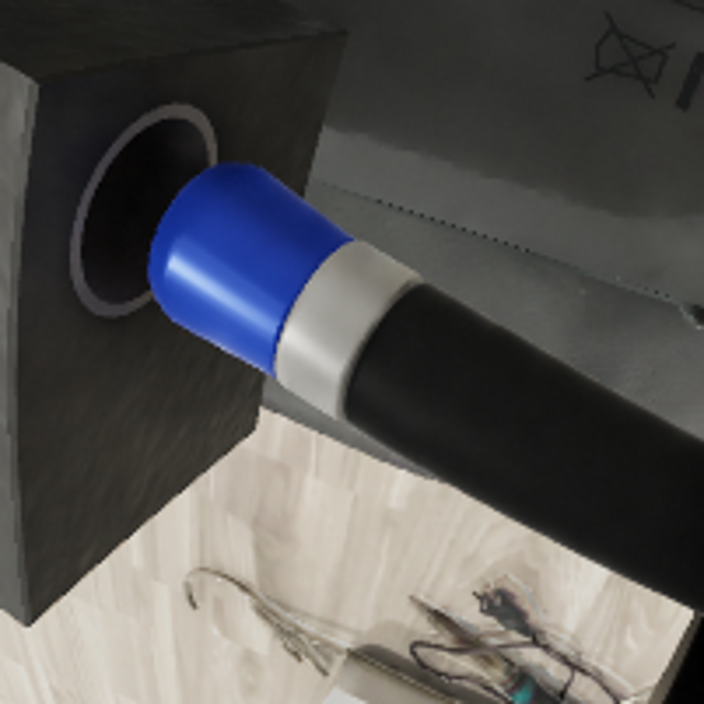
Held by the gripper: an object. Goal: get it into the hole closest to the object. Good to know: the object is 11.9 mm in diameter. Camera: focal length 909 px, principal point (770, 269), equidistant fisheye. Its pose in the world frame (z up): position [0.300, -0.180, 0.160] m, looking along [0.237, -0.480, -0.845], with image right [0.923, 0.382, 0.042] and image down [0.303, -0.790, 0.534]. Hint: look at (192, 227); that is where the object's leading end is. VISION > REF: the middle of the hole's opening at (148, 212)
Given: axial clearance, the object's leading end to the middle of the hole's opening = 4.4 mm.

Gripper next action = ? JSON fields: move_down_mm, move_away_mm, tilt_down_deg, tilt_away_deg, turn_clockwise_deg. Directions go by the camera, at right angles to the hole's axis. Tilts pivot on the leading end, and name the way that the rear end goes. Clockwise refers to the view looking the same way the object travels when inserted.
{"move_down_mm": 0.6, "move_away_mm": 0.6, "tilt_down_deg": -4, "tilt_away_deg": -3, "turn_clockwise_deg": 0}
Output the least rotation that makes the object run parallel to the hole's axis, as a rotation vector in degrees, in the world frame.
[-1, 1, 5]
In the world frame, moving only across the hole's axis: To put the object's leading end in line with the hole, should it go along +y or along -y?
-y
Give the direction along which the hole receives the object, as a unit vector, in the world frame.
[-0.98, 0.00, -0.21]
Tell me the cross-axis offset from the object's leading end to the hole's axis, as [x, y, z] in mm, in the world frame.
[0.0, -0.8, 0.0]
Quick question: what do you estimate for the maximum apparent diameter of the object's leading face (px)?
164
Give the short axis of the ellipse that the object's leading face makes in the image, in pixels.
74
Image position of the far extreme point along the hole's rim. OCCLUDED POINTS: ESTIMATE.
(190, 235)
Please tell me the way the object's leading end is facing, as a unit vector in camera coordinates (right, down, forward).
[-0.87, -0.48, -0.09]
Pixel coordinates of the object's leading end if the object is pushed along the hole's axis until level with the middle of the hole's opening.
(148, 202)
